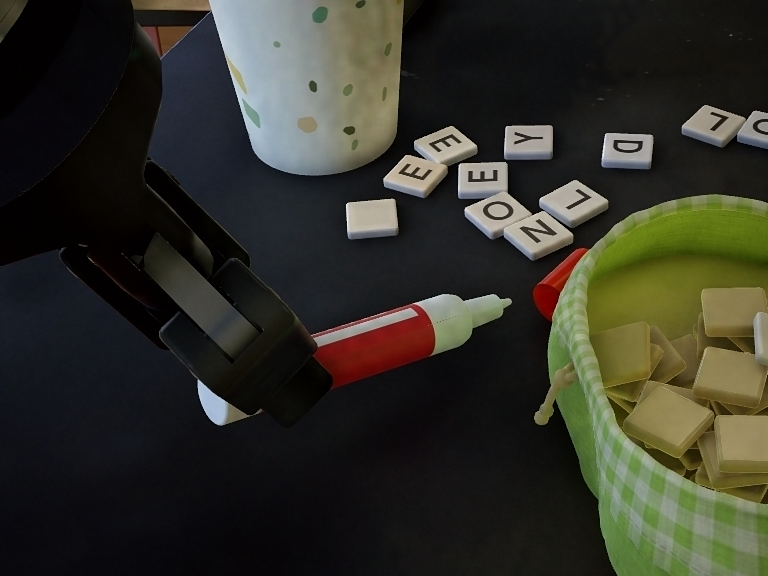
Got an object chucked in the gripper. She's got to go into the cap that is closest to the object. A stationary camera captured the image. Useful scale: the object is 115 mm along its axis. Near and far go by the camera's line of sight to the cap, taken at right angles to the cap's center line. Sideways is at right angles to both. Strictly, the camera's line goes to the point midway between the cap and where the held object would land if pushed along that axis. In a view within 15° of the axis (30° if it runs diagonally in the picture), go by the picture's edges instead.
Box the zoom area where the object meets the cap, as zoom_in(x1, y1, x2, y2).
zoom_in(430, 210, 620, 400)
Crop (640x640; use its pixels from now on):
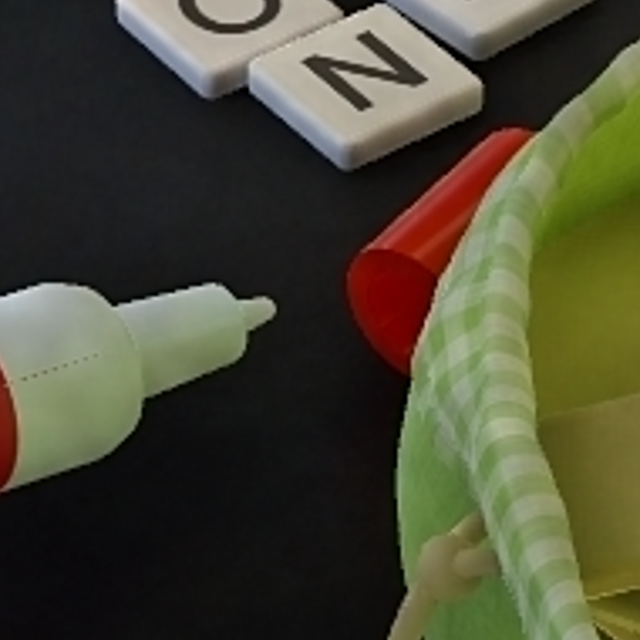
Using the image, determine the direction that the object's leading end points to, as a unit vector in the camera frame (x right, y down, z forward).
[0.82, -0.24, 0.52]
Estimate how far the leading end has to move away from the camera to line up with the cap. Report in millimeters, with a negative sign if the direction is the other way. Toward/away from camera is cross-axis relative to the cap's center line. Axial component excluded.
-4
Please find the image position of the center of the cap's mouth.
(409, 317)
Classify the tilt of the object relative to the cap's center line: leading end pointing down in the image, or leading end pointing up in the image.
Down
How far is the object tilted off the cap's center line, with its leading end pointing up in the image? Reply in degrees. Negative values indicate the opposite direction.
-16
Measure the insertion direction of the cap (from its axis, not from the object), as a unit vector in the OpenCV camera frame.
[0.69, -0.50, 0.52]
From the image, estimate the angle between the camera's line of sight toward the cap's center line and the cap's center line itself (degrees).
54 deg
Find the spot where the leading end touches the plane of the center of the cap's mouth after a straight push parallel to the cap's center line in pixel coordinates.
(333, 258)
